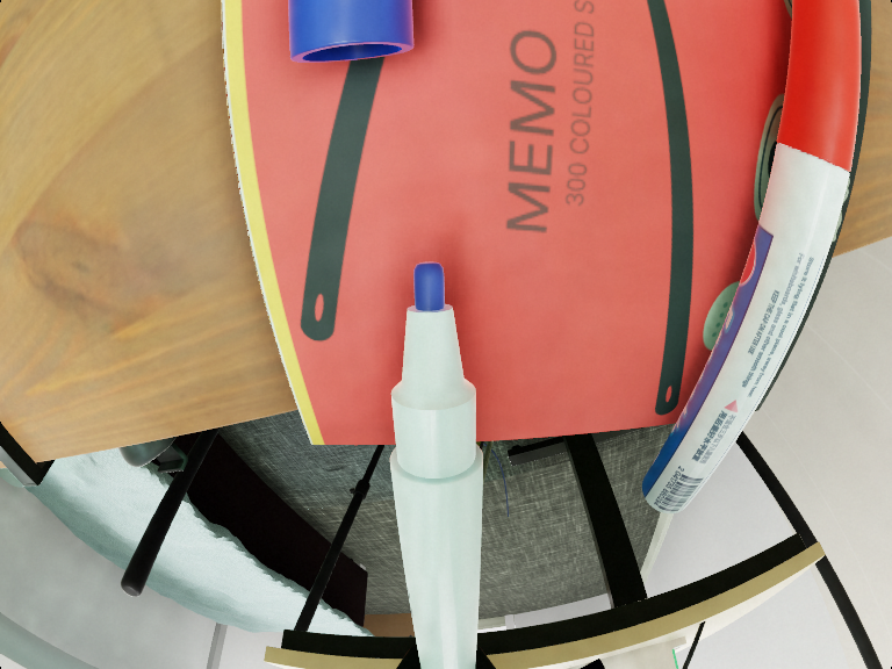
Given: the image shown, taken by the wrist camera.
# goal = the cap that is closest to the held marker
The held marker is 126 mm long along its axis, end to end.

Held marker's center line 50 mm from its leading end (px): (440, 546)

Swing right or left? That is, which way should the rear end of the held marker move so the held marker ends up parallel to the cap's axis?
Right

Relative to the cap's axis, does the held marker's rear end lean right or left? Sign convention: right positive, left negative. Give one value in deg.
-2

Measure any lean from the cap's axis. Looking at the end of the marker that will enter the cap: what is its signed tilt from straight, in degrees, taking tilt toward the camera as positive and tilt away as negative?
-18°

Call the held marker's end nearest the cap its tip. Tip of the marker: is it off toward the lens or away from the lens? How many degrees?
Away from the lens, 18°

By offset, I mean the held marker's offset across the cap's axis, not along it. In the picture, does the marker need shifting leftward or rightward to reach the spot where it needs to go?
It needs shifting leftward.

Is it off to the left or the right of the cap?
right
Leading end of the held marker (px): (428, 262)

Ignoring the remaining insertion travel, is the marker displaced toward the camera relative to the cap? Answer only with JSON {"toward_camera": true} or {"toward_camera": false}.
{"toward_camera": true}

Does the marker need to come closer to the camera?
No.
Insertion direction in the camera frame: [-0.02, -0.83, -0.56]
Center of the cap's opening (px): (352, 52)
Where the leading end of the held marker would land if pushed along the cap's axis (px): (420, 41)
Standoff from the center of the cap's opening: 27.6 mm
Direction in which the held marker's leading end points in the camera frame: [-0.03, -0.96, -0.28]
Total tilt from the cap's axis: 18 degrees
